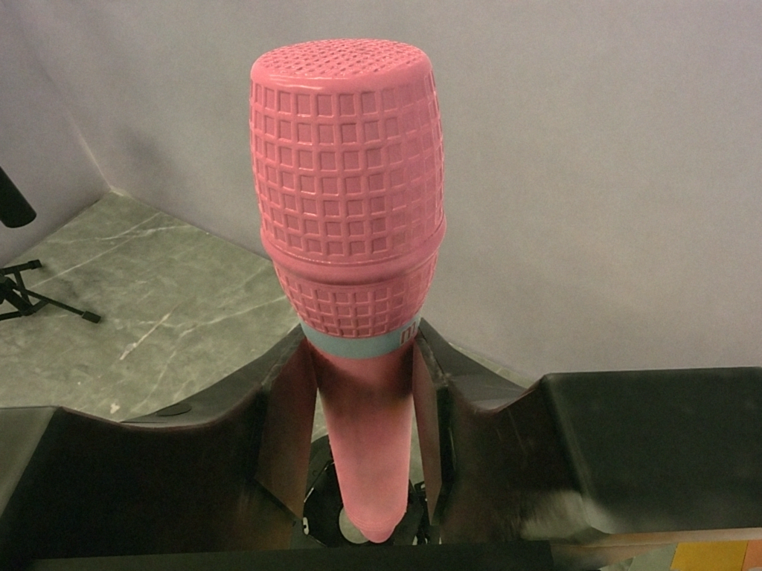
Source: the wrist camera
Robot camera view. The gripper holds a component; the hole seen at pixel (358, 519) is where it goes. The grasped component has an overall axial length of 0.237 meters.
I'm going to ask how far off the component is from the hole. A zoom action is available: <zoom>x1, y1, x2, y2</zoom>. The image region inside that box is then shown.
<zoom>300, 421, 450, 571</zoom>
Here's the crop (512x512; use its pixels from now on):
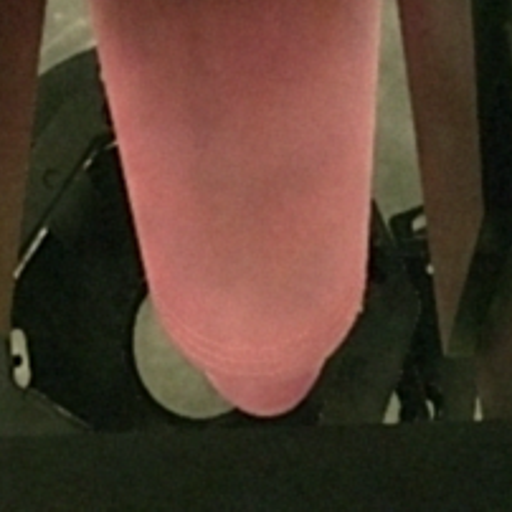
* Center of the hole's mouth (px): [199, 335]
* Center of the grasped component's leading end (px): [264, 362]
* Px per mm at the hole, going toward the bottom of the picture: 5.7
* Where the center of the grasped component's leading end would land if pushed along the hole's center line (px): [267, 399]
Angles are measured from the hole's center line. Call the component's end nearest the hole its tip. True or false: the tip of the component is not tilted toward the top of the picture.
True
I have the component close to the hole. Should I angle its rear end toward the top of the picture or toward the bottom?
Bottom
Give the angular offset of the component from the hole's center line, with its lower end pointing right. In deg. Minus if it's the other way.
1.2
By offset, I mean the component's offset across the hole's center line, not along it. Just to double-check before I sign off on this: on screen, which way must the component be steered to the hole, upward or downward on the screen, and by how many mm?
Upward, 10.8 mm
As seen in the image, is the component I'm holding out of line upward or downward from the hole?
downward
